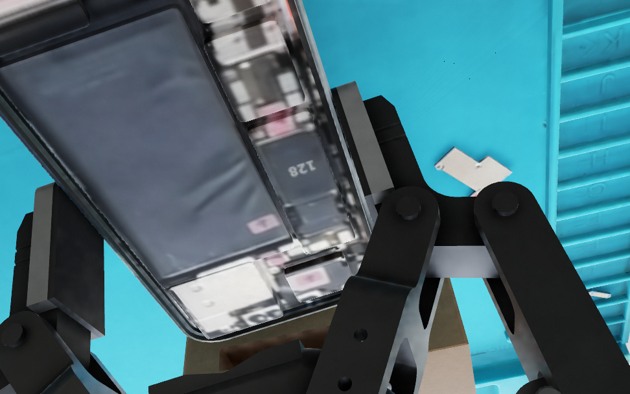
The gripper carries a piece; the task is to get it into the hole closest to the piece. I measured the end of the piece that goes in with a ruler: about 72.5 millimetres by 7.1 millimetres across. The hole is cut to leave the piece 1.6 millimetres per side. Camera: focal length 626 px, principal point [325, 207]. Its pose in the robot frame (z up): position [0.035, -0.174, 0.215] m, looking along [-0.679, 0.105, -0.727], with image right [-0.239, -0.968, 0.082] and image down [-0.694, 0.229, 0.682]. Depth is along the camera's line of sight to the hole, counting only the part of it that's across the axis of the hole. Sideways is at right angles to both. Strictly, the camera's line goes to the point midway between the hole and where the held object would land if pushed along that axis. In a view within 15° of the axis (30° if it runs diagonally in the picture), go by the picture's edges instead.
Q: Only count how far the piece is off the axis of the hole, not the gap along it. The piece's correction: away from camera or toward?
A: Away from the camera.

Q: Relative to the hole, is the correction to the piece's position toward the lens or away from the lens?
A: Away from the lens

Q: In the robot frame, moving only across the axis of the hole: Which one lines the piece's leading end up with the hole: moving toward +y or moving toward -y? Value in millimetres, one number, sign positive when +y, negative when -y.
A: -2.0

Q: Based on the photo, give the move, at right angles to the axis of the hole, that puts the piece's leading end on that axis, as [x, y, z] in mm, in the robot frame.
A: [0.0, -2.0, -1.8]

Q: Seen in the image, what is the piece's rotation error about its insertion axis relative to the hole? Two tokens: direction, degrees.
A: anticlockwise 5.2

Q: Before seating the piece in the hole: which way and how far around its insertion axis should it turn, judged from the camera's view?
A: clockwise 5.2°

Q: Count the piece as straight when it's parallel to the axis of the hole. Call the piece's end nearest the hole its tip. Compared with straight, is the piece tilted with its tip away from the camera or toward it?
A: It's tilted with its tip away from the camera.

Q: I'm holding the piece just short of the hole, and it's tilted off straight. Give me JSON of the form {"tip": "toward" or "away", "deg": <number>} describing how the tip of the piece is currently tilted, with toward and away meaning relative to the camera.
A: {"tip": "away", "deg": 3.4}

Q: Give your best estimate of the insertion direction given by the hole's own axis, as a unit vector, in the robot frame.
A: [-1.00, 0.00, 0.00]
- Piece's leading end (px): [293, 311]
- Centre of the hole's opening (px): [314, 340]
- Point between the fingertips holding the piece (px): [207, 151]
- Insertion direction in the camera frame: [0.24, 0.69, 0.68]
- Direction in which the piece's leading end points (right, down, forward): [0.26, 0.64, 0.72]
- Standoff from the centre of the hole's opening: 21.8 mm
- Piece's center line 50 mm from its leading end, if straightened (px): [248, 213]
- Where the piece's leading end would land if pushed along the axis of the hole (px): [309, 345]
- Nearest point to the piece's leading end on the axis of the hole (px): [299, 306]
